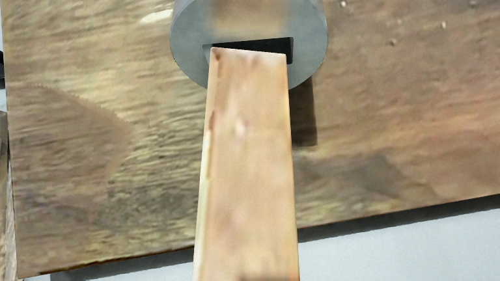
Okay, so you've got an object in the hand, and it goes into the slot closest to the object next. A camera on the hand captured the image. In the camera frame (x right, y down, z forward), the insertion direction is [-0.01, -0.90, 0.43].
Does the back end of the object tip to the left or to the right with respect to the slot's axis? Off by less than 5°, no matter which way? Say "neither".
neither
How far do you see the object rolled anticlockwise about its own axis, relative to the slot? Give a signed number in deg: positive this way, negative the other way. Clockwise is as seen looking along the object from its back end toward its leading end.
-13.7
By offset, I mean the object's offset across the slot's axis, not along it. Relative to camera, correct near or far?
Far
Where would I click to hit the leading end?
(247, 56)
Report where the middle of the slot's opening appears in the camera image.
(249, 54)
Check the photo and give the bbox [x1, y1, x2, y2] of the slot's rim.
[201, 36, 293, 70]
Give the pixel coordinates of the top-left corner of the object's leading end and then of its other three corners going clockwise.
(210, 45), (286, 53), (281, 66), (210, 59)
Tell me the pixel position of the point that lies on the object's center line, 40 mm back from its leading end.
(246, 201)
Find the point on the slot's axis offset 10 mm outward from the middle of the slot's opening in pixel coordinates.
(249, 81)
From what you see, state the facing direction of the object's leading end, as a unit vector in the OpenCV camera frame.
[0.00, -0.91, 0.42]
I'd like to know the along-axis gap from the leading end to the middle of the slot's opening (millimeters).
5.2 mm
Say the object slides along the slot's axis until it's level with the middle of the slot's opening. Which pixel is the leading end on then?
(247, 42)
